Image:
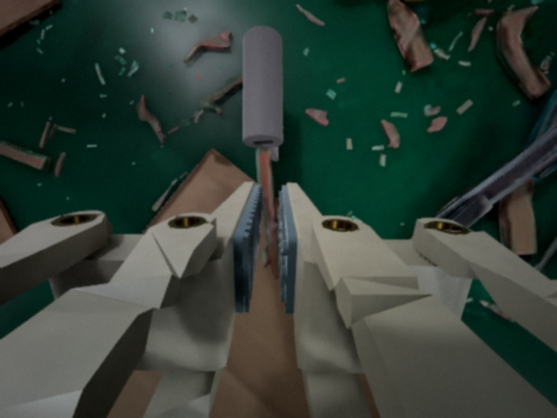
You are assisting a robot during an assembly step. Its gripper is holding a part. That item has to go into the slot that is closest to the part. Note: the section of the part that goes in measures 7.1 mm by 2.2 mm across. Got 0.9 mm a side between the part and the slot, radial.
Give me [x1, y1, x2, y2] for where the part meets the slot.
[200, 120, 310, 230]
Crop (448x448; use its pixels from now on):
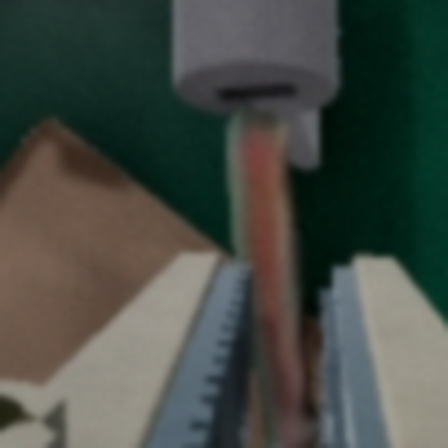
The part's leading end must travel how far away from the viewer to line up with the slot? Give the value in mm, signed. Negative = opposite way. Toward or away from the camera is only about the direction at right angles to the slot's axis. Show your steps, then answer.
Leading end at (252, 106), slot at (256, 92)
Gap along the axis ≈ 2.2 mm
Pushed straight in, it lands at (252, 86)
Its miss has a component of 5.4 px toward the viewer
Scale that way ≈ 3.21 px/mm
Offset = 5.4 / 3.21 = 1.7 mm
Answer: 1.7
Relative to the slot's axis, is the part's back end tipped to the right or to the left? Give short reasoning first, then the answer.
Leading end at (252, 106)
30 mm back along its center line: (281, 383)
If it were straight, that would be at (254, 385)
The difference has a component of 27.7 px to the right
At about 9.49 px/mm, that's 27.7 / 9.49 = 2.9 mm
Its back end leans asin(2.9 / 30) = 6° that way, so its leading end points to the left
Answer: right
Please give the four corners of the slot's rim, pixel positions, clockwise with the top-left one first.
(213, 88), (293, 83), (299, 95), (222, 100)
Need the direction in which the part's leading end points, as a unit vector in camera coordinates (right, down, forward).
[-0.11, -0.99, 0.06]
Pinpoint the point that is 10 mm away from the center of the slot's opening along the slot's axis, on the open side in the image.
(257, 182)
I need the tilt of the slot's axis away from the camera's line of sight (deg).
70°
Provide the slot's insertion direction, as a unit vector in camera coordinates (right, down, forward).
[-0.01, -1.00, 0.08]
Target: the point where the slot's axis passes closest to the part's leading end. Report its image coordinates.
(257, 111)
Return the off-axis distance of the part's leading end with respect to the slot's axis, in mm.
1.7 mm
